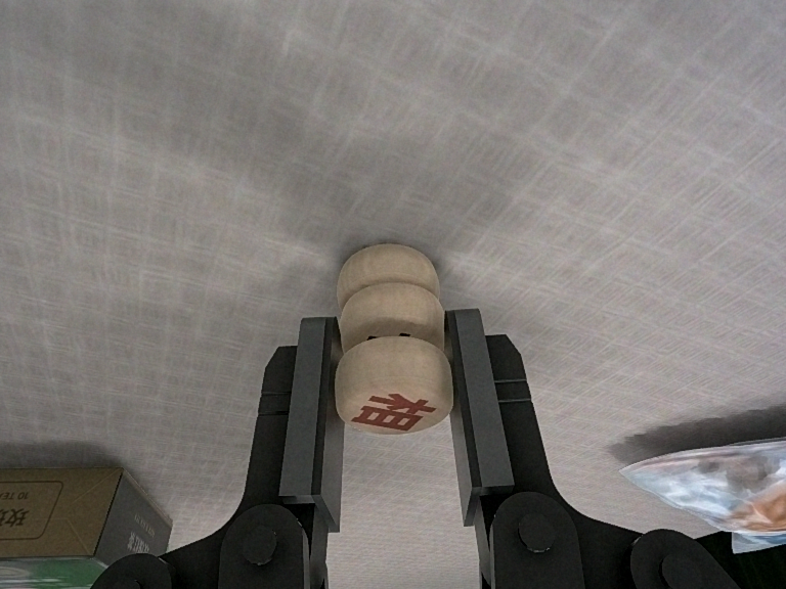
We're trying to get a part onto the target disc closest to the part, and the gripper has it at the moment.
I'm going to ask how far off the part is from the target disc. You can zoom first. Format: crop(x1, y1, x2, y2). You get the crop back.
crop(300, 310, 480, 490)
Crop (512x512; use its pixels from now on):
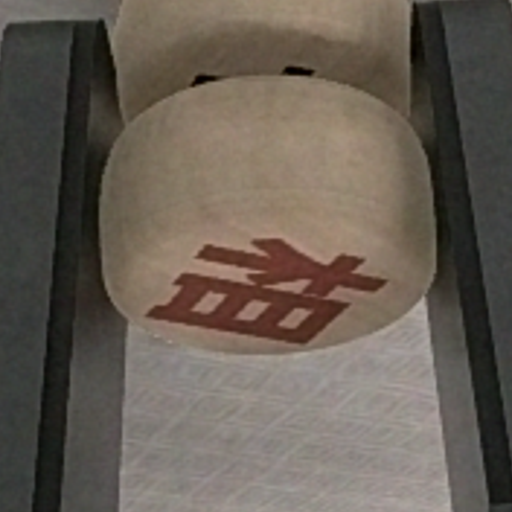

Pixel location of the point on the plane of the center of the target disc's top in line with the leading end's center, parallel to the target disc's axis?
[262, 98]

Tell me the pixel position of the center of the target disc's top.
[267, 115]

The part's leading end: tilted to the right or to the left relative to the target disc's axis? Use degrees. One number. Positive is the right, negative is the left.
0

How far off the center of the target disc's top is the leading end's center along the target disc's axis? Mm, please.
5.3 mm

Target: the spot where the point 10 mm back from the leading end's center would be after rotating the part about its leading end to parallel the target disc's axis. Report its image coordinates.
[270, 281]

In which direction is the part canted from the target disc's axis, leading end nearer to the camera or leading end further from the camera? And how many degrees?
1° further

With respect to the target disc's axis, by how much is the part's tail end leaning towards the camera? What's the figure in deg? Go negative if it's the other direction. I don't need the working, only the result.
1

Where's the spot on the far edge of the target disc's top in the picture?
[271, 190]

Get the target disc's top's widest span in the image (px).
295

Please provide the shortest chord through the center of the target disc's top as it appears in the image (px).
160

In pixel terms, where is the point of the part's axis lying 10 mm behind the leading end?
[270, 280]

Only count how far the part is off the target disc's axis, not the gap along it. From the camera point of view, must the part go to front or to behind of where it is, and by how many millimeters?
To behind, 2.5 mm

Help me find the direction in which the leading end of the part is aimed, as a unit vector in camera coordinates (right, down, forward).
[-0.04, -0.76, 0.64]

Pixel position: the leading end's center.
[264, 157]
